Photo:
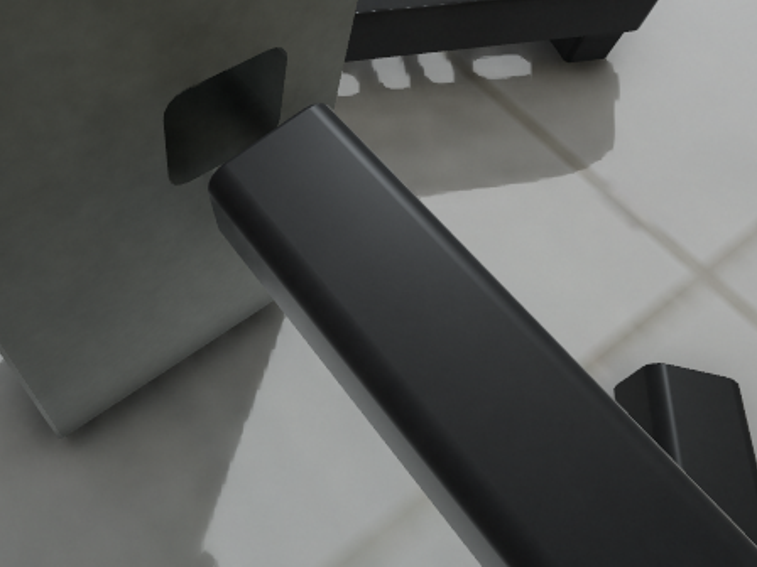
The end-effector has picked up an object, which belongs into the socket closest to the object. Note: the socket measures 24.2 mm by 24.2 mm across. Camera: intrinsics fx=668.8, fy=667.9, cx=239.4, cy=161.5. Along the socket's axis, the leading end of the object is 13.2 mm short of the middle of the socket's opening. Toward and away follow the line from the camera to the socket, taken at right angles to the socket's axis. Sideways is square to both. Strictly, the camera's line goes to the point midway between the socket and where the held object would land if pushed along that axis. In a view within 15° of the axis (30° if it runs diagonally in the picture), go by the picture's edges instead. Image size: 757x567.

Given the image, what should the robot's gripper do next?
Tilt the object's rear end 4 degrees towards the camera, pivoting on its leading end. Turn it 11 degrees clockwise, as seen from its rear end. Move the object 2.0 mm away from the camera. Then guide it straight in.

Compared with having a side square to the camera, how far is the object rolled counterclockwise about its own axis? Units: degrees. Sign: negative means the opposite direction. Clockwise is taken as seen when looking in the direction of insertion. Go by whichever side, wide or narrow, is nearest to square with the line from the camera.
-15
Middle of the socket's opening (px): (227, 119)
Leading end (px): (268, 168)
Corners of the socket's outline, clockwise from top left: (161, 100), (289, 39), (278, 134), (169, 192)
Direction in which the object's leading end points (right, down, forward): [-0.59, -0.70, 0.41]
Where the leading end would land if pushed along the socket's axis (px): (221, 115)
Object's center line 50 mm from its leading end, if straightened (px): (512, 441)
